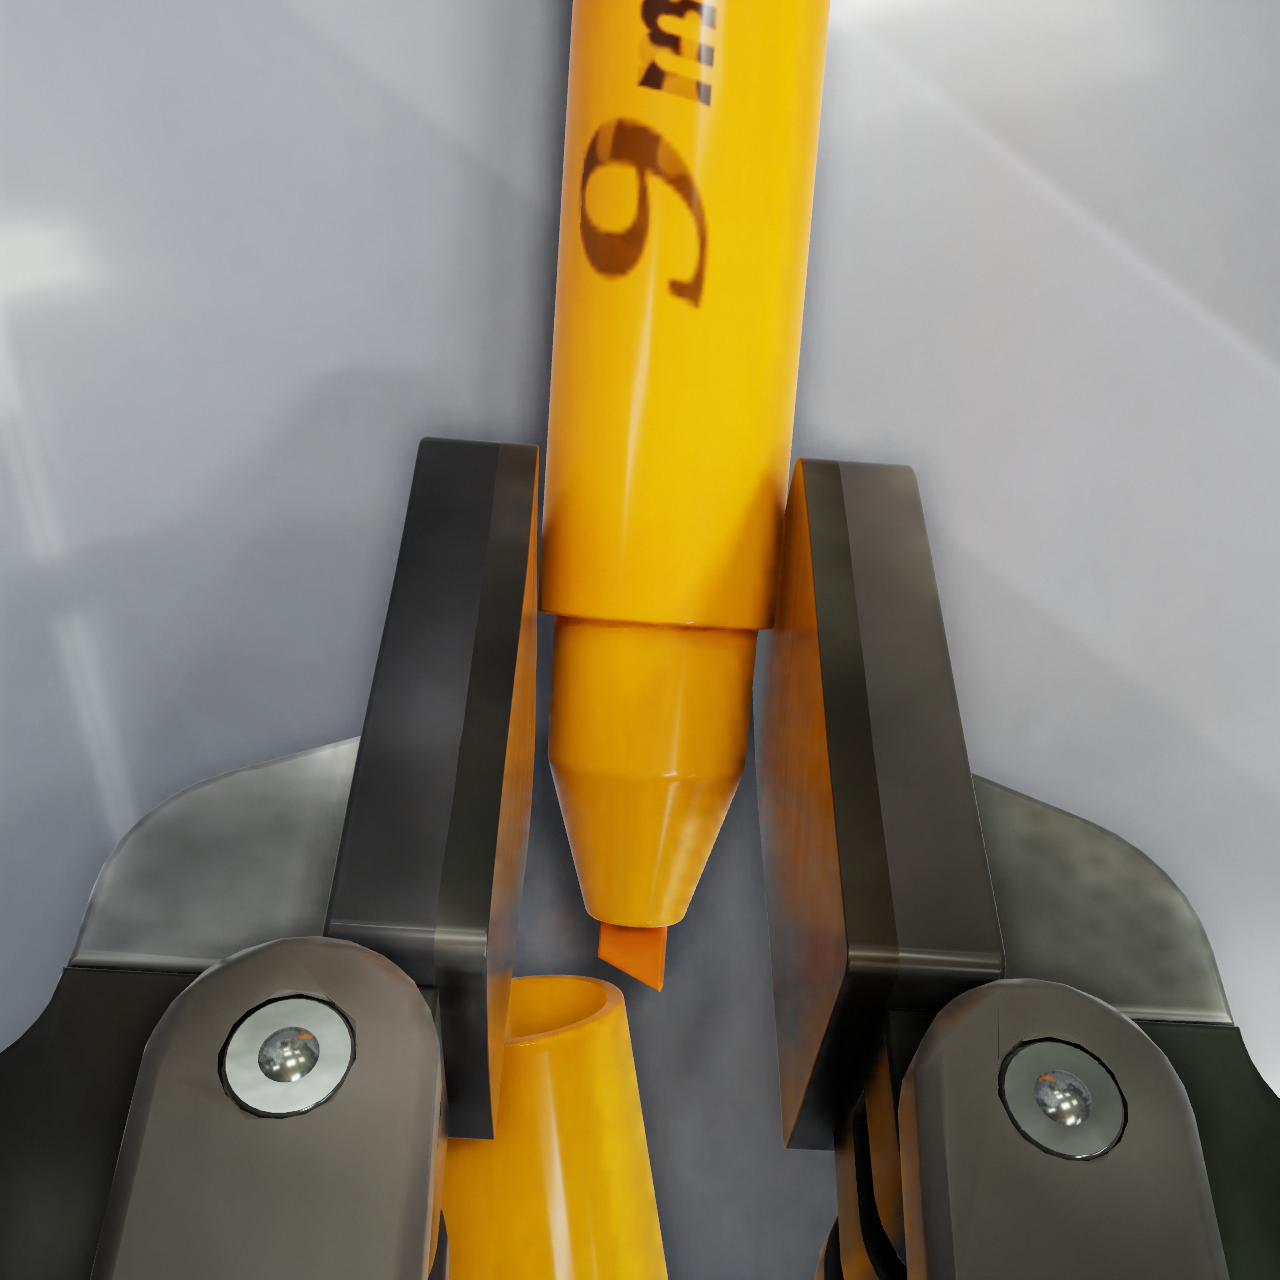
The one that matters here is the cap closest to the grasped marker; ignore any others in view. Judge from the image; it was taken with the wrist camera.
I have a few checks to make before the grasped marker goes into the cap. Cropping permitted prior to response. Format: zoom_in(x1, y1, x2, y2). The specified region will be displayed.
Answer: zoom_in(400, 460, 1100, 1160)
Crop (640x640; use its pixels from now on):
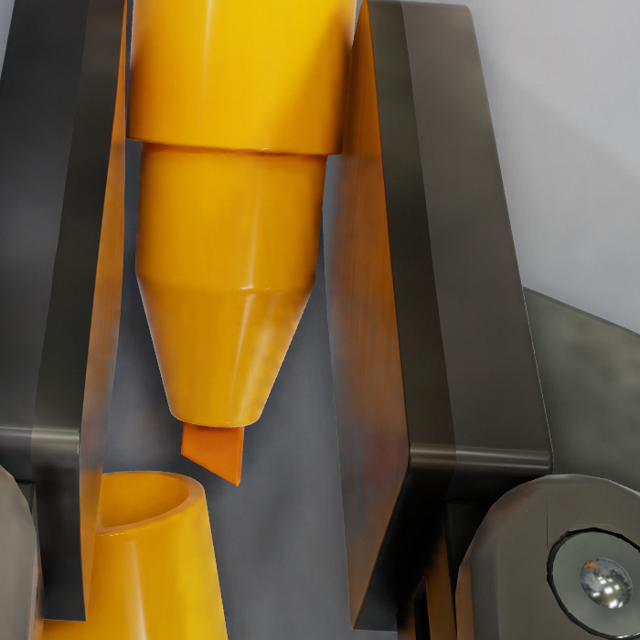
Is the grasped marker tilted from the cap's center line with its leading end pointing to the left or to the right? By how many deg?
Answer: Left, 10 degrees
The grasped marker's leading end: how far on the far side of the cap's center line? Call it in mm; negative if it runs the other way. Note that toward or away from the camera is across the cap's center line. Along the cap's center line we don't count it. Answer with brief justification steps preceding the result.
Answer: Leading end at [217, 480], cap at [105, 500]
Gap along the axis ≈ 1.5 mm
Pushed straight in, it lands at [219, 499]
Its miss has a component of 13.5 px nearer to the camera
Scale that way ≈ 3.9 px/mm
Offset = 13.5 / 3.9 = 3.5 mm
=> -3.5
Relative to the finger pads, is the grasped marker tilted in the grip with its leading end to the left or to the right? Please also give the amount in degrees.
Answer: 0 degrees
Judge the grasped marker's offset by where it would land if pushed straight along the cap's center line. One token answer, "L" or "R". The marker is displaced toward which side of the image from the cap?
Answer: R
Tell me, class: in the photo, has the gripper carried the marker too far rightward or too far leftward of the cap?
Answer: It has carried it too far rightward.
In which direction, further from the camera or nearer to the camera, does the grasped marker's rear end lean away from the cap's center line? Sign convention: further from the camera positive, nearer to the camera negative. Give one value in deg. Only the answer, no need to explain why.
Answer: -1
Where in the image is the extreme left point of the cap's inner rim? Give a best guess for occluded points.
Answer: [19, 511]
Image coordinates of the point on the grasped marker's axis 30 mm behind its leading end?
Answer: [245, 95]
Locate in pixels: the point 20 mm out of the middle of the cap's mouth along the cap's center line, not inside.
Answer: [77, 252]
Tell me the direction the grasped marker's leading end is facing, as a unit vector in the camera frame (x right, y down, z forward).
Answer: [-0.07, 1.00, 0.05]
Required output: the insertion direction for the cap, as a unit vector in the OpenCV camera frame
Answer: [0.10, 0.99, 0.05]
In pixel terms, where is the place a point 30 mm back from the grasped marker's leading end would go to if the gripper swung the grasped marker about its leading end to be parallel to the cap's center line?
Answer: [176, 96]
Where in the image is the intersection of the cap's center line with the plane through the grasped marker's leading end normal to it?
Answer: [103, 482]
